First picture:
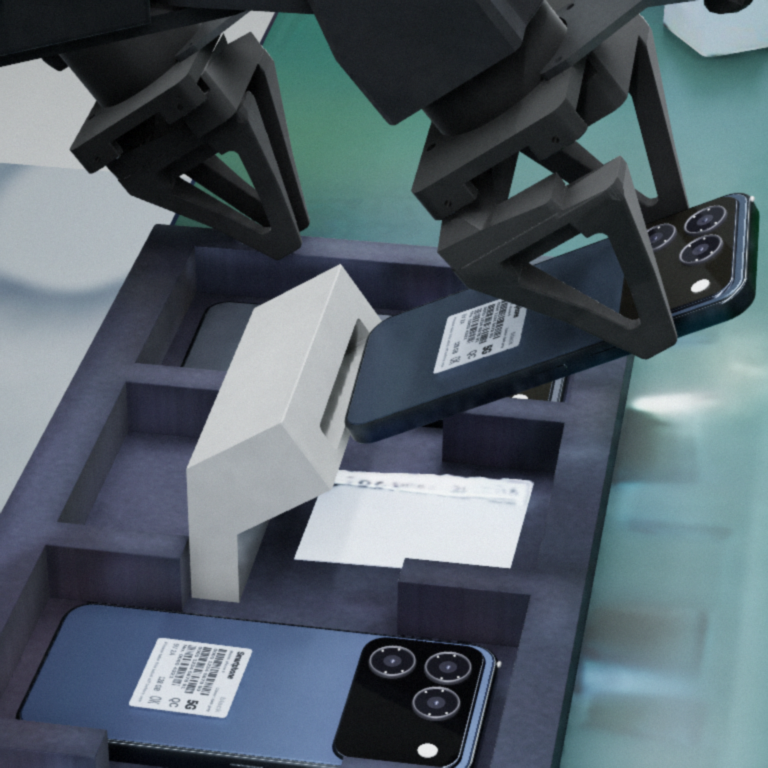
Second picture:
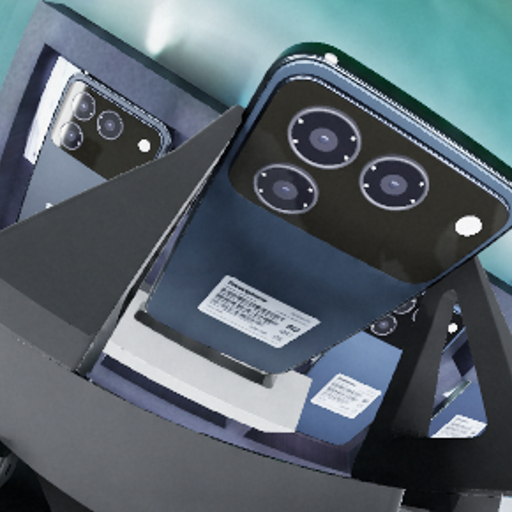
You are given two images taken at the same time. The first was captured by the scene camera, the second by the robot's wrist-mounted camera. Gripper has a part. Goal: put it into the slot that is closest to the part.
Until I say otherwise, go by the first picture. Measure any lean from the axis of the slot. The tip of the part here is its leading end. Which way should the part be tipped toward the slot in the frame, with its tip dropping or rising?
dropping

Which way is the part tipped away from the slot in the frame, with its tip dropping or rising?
rising

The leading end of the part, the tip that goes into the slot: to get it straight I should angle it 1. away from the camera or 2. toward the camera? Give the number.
1

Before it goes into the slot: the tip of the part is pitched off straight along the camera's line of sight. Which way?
Toward the lens

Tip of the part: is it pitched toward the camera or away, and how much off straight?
Toward, 4°

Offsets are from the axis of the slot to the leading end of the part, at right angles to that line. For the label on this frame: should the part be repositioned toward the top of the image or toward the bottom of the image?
Top

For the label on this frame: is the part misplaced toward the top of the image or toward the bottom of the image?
Bottom

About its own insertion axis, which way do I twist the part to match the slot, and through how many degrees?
Clockwise, through 2 degrees.

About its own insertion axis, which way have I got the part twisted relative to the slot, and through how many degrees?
Counterclockwise, through 2 degrees.
